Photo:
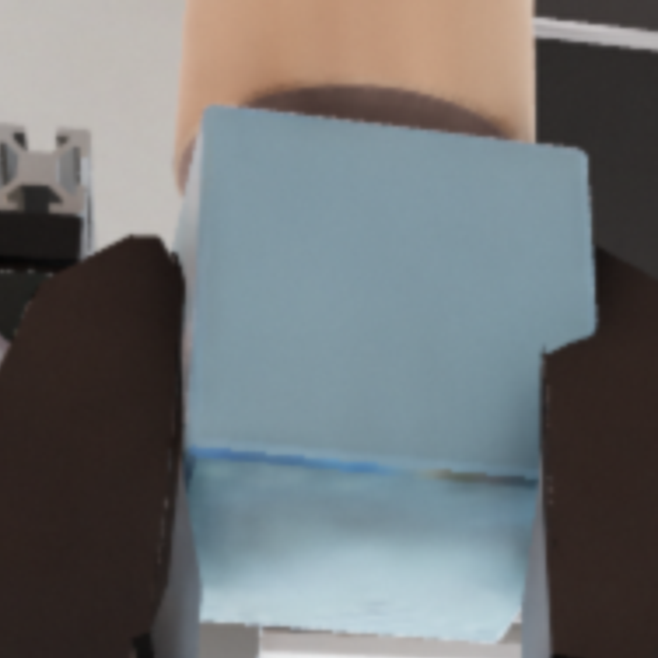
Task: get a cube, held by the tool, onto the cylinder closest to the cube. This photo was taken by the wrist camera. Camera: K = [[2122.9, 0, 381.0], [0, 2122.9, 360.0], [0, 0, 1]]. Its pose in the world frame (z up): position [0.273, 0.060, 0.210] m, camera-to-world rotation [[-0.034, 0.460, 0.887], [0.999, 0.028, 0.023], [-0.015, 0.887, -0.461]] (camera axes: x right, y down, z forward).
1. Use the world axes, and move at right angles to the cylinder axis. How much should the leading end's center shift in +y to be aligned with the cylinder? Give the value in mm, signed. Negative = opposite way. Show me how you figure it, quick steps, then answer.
Move right ≈ -0.5 mm, along [-0.01, 1.00, 0.00]
Move away from the camera ≈ -0.8 mm, along [1.00, 0.01, 0.00]
y: -0.5 × 1.0 + -0.8 × 0.01 = -0.5 mm
Answer: -0.5
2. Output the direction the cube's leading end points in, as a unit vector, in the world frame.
[0.03, -0.01, -1.00]
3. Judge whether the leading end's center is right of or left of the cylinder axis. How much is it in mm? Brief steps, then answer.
Leading end at (360, 229), cylinder at (354, 187)
Gap along the axis ≈ 3.4 mm
Pushed straight on, it lands at (361, 192)
Its miss has a component of 6.7 px right
Scale that way ≈ 12.45 px/mm
Offset = 6.7 / 12.45 = 0.5 mm
Answer: 0.5 mm right
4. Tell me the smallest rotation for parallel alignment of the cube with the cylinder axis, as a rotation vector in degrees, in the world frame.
[0, 2, 0]
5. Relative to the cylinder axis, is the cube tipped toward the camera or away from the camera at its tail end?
toward
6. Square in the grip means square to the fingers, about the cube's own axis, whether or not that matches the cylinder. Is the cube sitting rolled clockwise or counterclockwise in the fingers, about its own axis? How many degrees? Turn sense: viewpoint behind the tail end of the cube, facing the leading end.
11° clockwise
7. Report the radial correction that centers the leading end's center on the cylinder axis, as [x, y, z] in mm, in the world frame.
[-0.8, -0.5, 0.0]
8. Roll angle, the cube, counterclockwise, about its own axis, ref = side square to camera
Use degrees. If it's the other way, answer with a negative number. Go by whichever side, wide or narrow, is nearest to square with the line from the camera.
-11
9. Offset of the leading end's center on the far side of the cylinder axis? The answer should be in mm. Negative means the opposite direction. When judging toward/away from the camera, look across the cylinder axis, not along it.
0.8
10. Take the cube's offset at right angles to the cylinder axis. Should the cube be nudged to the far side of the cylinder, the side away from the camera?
No
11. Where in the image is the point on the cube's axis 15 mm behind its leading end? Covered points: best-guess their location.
(357, 395)
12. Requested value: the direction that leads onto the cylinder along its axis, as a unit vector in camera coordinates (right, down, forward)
[0.01, -0.89, 0.46]
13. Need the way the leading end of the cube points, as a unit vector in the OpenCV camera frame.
[0.01, -0.87, 0.48]
